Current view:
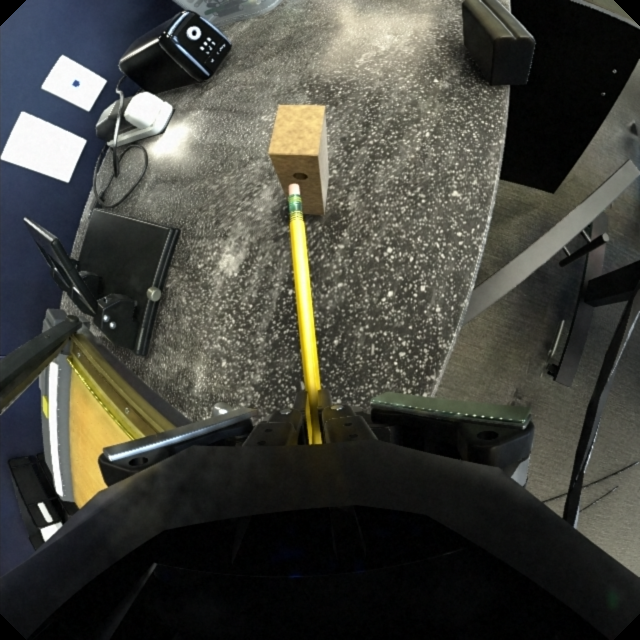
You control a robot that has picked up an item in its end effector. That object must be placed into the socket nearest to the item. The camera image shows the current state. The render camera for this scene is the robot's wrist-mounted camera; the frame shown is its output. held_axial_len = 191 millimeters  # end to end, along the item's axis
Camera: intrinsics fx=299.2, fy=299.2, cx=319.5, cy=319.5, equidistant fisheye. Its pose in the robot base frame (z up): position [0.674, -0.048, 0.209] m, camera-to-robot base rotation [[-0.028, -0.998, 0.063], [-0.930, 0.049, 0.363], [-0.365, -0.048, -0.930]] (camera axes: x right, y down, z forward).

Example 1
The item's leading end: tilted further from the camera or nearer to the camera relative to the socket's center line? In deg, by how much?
5° further
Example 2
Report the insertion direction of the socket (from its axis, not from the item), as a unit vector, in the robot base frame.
[0.99, -0.14, 0.00]
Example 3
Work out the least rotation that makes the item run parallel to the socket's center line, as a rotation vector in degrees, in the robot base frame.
[0, 1, -12]
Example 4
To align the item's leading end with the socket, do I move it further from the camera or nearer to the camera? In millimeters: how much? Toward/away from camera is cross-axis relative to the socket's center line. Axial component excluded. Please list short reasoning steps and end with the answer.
Leading end at (293, 185), socket at (300, 176)
Gap along the axis ≈ 7.9 mm
Pushed straight in, it lands at (295, 174)
Its miss has a component of 1.4 px nearer to the camera
Scale that way ≈ 0.76 px/mm
Offset = 1.4 / 0.76 = 1.8 mm
Answer: 1.8 mm further
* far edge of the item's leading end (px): (293, 188)
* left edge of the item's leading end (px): (288, 186)
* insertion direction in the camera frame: [0.11, -0.99, 0.01]
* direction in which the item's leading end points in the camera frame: [-0.10, -0.99, 0.07]
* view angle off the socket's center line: 63°
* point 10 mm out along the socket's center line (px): (298, 190)
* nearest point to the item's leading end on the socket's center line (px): (298, 187)
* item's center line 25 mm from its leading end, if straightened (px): (287, 225)
